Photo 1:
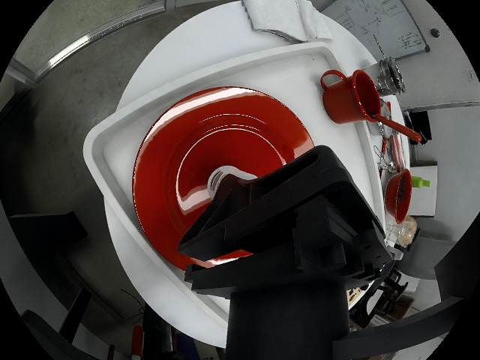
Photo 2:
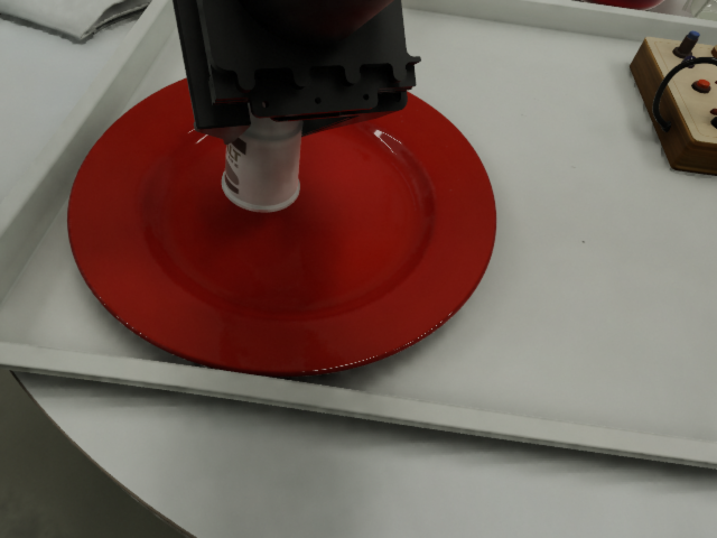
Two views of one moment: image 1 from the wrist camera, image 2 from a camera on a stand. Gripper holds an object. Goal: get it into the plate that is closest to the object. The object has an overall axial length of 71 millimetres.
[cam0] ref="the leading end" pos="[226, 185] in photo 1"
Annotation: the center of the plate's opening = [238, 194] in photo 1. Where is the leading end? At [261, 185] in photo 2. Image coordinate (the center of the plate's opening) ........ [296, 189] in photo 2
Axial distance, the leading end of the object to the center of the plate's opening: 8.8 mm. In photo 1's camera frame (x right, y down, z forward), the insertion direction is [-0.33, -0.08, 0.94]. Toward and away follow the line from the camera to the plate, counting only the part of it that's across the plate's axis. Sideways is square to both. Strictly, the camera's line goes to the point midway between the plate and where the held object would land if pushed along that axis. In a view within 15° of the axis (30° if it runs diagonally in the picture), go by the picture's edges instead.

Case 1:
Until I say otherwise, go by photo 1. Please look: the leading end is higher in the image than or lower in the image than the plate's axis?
higher
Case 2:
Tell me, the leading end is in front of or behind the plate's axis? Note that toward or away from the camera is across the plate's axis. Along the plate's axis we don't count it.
in front
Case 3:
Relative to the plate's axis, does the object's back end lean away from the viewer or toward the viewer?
away
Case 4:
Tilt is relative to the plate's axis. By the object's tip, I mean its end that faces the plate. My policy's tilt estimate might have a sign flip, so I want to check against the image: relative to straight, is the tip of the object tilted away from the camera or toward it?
The tip is tilted toward the camera.
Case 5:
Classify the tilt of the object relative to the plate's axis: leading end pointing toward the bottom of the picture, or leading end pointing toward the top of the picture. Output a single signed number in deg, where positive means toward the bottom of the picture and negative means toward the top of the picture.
-1
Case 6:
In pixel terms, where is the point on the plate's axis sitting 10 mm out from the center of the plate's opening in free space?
[241, 195]
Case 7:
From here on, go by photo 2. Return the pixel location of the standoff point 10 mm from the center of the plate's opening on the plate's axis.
[296, 177]
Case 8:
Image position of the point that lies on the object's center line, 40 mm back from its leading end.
[265, 129]
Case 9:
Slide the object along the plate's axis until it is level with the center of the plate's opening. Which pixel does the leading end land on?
[262, 195]
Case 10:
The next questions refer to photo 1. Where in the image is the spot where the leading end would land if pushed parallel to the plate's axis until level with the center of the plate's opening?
[224, 184]
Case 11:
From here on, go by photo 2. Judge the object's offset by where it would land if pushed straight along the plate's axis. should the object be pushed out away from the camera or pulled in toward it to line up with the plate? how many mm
pushed out away from the camera, 4.5 mm
